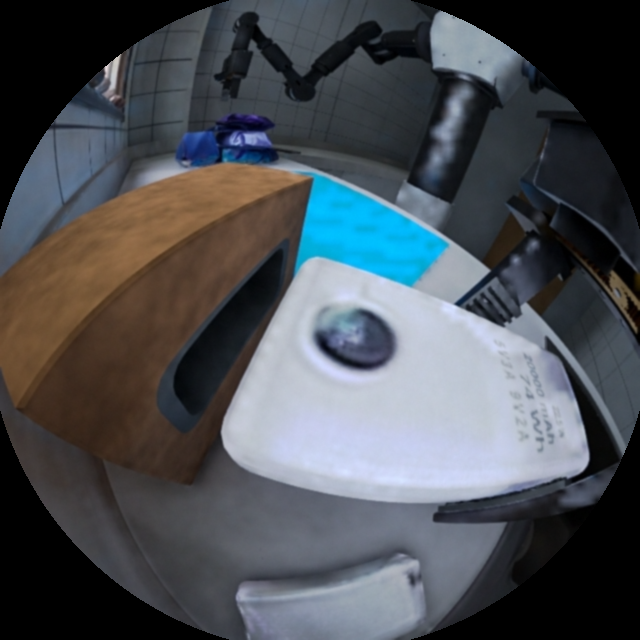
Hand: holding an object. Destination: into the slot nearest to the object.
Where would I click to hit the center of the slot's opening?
(241, 320)
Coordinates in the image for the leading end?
(267, 341)
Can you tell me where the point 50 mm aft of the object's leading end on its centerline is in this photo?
(424, 388)
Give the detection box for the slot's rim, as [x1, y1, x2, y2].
[173, 248, 282, 412]
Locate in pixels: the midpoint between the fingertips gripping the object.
(455, 412)
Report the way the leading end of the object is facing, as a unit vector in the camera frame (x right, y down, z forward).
[-0.95, -0.30, 0.00]
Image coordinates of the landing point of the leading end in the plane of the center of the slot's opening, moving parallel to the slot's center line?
(227, 324)
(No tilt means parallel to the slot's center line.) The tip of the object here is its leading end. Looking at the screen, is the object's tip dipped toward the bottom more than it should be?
Yes
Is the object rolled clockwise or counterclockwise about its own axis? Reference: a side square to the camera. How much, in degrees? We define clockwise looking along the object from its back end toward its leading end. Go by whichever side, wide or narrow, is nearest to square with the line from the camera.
clockwise, 35 degrees
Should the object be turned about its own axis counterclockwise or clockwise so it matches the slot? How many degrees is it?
clockwise, 1 degree
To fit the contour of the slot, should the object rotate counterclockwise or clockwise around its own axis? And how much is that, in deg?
clockwise, 1 degree
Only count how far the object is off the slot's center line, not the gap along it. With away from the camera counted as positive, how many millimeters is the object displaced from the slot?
-10.2 mm
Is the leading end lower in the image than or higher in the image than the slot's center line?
lower
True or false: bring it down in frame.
False
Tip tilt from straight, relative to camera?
2° toward the camera.
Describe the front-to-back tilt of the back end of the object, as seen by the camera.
Leaning away from the camera
